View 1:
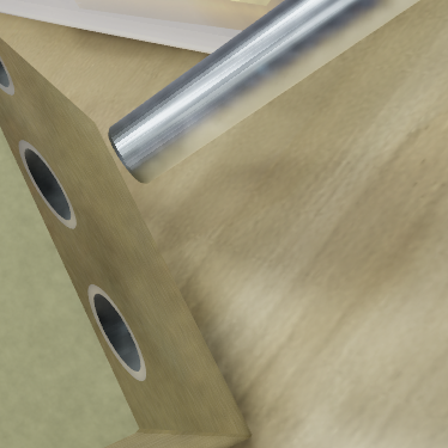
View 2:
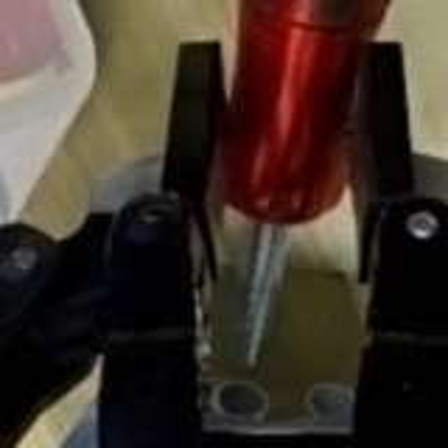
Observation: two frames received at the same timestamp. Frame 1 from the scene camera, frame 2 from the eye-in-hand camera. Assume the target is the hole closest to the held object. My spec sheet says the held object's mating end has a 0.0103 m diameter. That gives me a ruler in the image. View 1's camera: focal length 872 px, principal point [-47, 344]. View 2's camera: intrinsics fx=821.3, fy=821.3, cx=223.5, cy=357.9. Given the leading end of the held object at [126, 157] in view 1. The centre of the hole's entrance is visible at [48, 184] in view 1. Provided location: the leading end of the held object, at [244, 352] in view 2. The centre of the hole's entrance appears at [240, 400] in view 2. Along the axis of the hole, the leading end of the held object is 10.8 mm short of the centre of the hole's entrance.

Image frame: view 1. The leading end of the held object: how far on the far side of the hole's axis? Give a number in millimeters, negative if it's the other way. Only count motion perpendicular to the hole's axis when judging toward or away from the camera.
+6.1
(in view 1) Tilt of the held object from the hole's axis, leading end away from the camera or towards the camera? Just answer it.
away
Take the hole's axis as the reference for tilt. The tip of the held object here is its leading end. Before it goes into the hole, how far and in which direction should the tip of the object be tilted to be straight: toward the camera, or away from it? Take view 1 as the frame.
3° toward the camera
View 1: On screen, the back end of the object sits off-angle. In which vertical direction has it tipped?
Up
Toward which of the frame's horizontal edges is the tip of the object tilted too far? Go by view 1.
Toward the bottom edge
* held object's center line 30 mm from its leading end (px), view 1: [311, 27]
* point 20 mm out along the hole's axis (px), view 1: [168, 108]
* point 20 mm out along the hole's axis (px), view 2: [253, 343]
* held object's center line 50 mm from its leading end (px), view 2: [274, 191]
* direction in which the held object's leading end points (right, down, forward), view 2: [-0.11, 0.68, 0.72]
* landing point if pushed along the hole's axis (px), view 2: [238, 382]
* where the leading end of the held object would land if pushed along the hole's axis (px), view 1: [65, 195]
